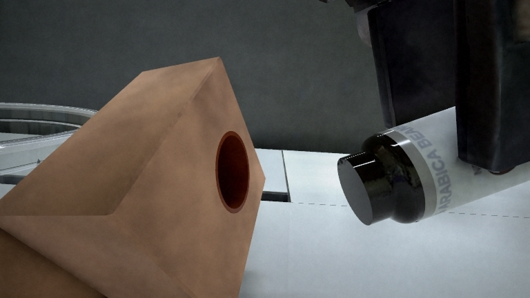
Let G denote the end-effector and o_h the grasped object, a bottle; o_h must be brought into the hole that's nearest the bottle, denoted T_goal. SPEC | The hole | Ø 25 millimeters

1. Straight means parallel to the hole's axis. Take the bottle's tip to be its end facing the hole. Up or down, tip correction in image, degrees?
Up 16.7°

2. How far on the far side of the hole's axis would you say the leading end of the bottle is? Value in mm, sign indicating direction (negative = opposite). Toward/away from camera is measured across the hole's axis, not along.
-11

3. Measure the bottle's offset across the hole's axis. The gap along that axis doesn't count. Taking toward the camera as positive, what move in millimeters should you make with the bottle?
-11 mm

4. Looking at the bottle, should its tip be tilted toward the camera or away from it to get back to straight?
away

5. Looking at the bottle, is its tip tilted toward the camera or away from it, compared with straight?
toward

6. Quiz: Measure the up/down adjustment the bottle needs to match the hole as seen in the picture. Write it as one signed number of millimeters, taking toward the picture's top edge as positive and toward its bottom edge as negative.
+7 mm

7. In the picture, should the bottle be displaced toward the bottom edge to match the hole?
No

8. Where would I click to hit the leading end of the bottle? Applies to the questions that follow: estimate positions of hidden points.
(353, 190)

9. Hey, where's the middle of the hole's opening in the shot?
(234, 171)

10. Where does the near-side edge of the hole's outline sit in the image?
(217, 170)

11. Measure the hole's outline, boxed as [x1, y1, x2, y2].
[217, 135, 248, 208]

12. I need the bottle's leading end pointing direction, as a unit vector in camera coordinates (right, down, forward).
[-0.95, 0.32, -0.05]

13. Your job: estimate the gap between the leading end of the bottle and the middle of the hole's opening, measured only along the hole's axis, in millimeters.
38

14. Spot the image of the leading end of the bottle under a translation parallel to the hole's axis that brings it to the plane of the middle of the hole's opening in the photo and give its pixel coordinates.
(220, 194)
